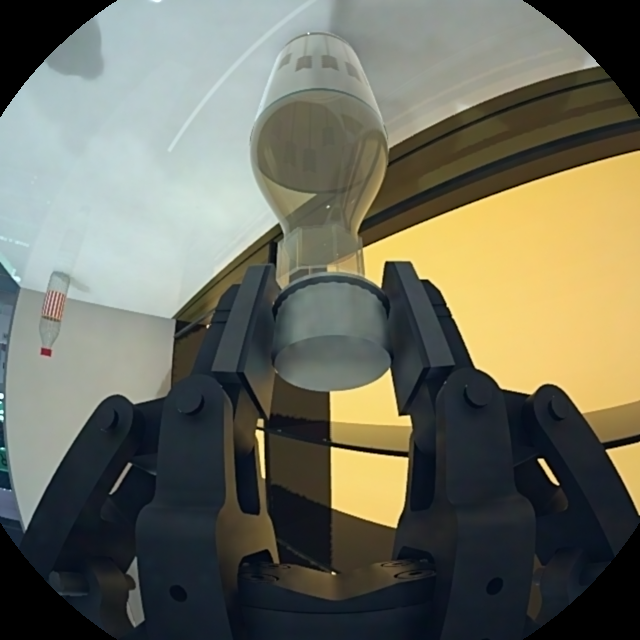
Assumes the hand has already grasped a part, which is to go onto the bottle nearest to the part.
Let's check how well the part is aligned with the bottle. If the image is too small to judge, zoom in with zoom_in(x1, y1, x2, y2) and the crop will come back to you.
zoom_in(240, 230, 440, 430)
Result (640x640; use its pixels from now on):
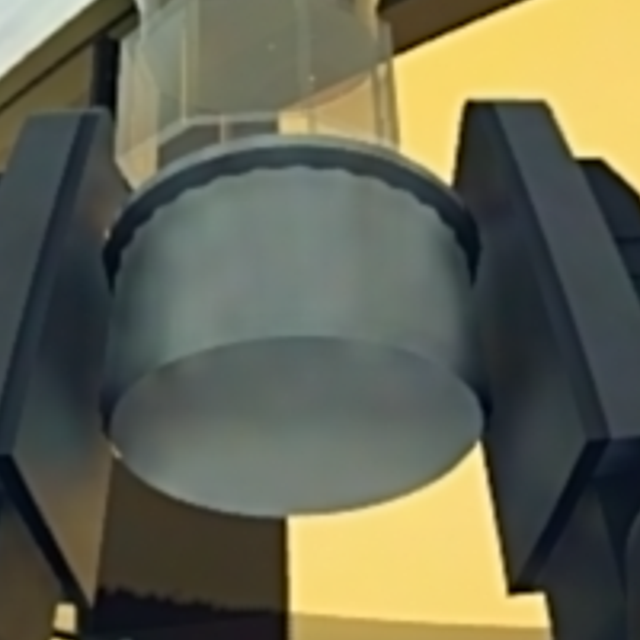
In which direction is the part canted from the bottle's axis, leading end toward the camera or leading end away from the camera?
away
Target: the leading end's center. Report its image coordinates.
[292, 278]
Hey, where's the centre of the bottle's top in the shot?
[261, 174]
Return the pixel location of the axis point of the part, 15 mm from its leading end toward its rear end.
[296, 430]
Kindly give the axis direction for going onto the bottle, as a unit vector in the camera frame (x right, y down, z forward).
[-0.01, -0.97, 0.26]
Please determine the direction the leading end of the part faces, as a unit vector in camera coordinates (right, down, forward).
[0.00, -0.78, 0.63]
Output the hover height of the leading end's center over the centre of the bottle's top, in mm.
9.9 mm
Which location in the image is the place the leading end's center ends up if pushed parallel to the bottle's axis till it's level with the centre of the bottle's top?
[289, 173]
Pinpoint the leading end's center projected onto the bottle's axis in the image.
[263, 279]
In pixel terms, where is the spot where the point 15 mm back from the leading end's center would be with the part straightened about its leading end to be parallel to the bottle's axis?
[296, 452]
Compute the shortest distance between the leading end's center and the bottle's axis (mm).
2.5 mm
